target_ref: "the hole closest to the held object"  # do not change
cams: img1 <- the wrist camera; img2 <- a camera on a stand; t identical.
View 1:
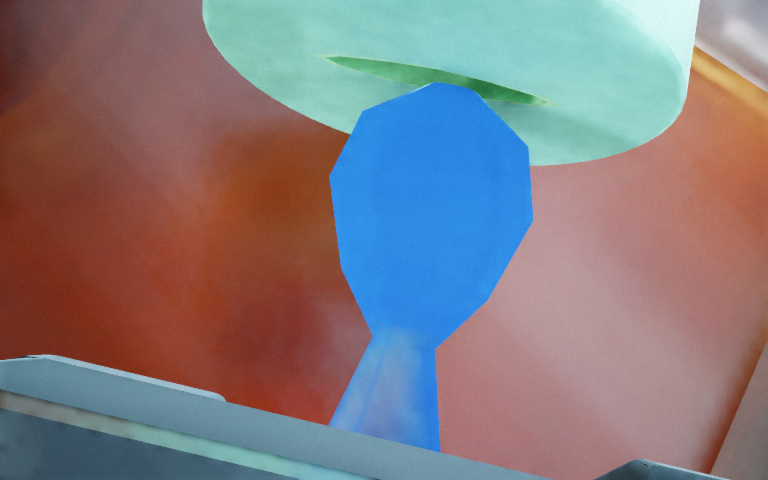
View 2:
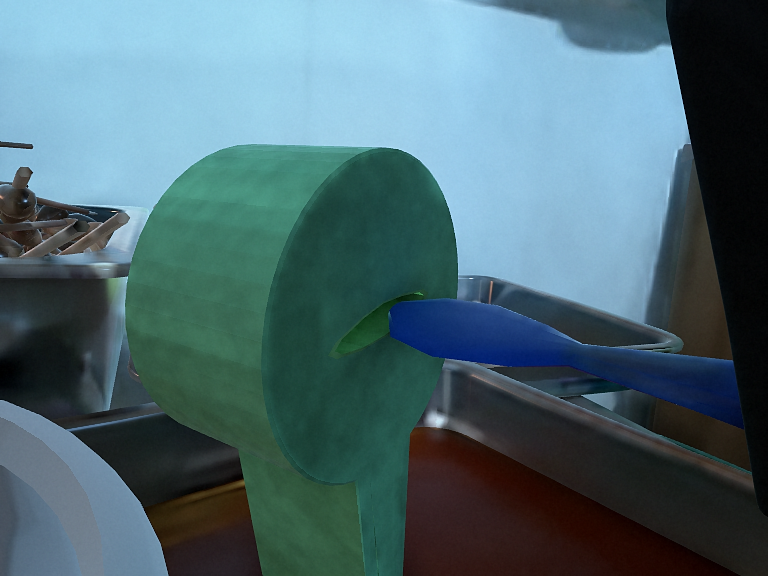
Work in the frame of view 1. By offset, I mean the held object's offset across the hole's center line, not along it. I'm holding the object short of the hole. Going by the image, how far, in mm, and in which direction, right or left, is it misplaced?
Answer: 3.2 mm, right
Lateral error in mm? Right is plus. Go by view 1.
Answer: 3.2 mm
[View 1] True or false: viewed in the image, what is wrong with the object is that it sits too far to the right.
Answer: True
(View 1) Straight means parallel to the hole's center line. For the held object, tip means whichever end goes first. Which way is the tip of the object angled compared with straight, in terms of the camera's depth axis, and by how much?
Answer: Toward the camera, 2°
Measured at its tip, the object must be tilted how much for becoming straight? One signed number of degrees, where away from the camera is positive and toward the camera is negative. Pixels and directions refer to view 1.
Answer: +2°
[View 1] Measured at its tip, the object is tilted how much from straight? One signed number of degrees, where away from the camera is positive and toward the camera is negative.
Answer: -2°
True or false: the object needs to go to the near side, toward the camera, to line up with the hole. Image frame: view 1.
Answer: False
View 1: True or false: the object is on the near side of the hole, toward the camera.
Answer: True
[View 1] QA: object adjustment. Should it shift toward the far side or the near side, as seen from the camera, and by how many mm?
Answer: Far side, 1.8 mm
